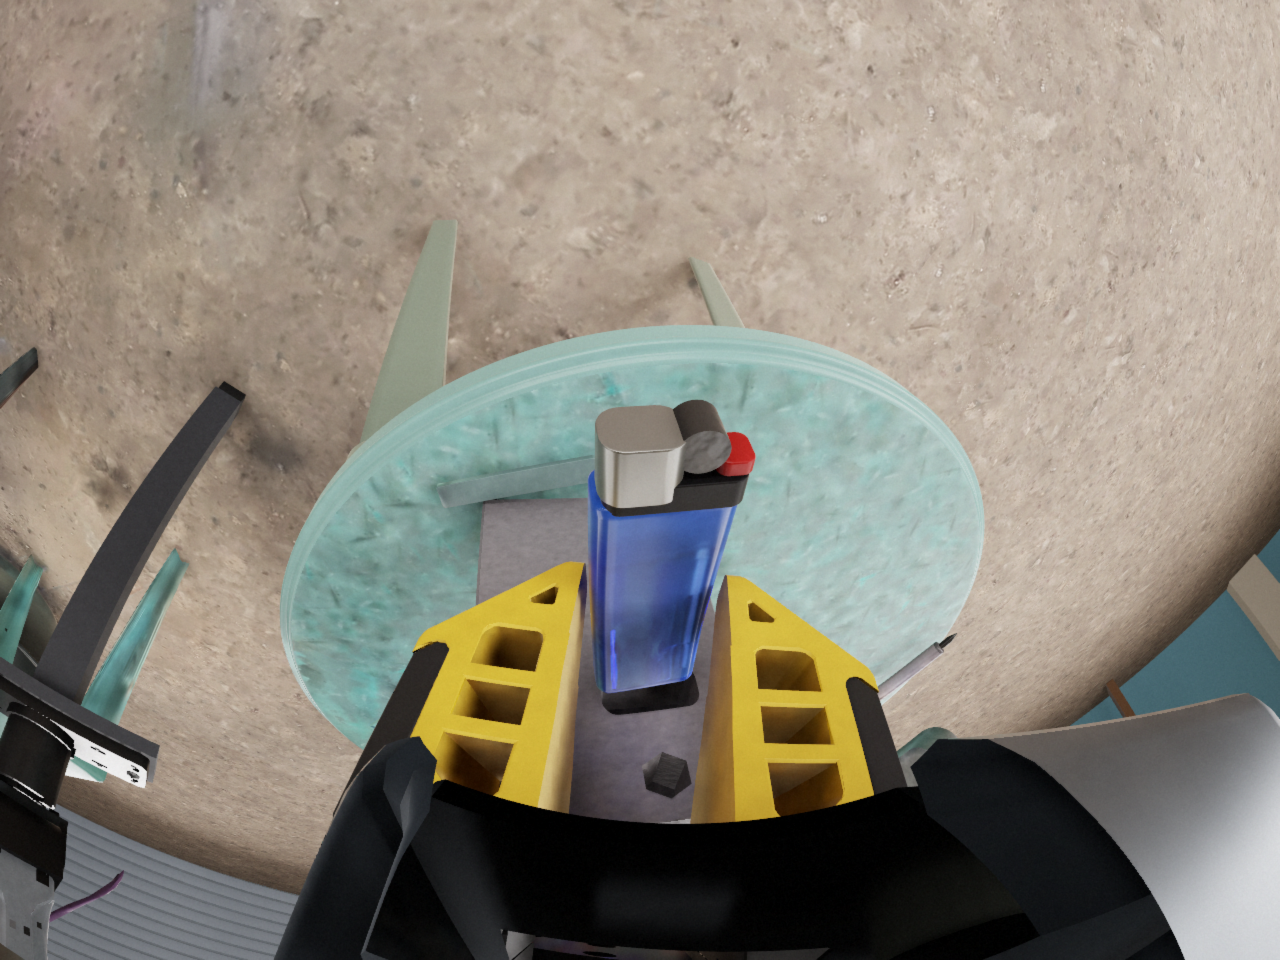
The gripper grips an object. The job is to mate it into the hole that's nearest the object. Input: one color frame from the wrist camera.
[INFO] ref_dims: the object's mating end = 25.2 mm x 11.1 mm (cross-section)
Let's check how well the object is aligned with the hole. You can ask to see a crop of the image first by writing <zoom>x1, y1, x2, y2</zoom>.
<zoom>250, 310, 800, 860</zoom>
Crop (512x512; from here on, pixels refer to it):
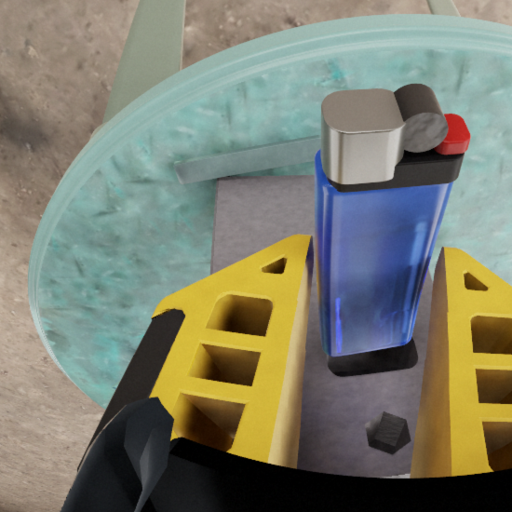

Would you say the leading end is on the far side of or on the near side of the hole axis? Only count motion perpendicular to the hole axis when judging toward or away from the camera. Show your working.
Leading end at x=365, y=335, hole at x=372, y=354
Gap along the axis ≈ 15.1 mm
Pushed straight in, it lands at x=360, y=362
Its miss has a component of 9.9 px to the near side
Scale that way ≈ 2.82 px/mm
Offset = 9.9 / 2.82 = 3.5 mm
Answer: Near side

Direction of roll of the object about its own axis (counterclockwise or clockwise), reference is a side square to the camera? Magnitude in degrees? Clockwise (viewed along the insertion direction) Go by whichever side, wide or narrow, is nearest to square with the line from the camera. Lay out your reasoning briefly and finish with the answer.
Across its leading end, its midline runs from x=320, y=340 to x=409, y=329
Square to the camera, that would run from x=320, y=328 to x=410, y=341
So it's rolled about 18° counterclockwise
Answer: 18 deg counterclockwise

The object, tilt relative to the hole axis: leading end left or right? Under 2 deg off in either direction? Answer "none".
none

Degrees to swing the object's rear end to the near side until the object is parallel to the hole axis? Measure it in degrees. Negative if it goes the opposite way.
-7

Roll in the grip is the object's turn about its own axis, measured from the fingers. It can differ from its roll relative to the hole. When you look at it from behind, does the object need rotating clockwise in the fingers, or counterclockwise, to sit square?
clockwise

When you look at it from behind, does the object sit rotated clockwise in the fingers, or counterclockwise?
counterclockwise

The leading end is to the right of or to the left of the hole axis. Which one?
Left

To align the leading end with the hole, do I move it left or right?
Right

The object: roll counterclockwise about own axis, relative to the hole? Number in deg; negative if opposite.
+1

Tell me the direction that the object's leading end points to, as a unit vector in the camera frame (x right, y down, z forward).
[-0.06, 0.71, 0.70]

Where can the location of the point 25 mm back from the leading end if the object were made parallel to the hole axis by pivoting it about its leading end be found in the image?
x=376, y=278
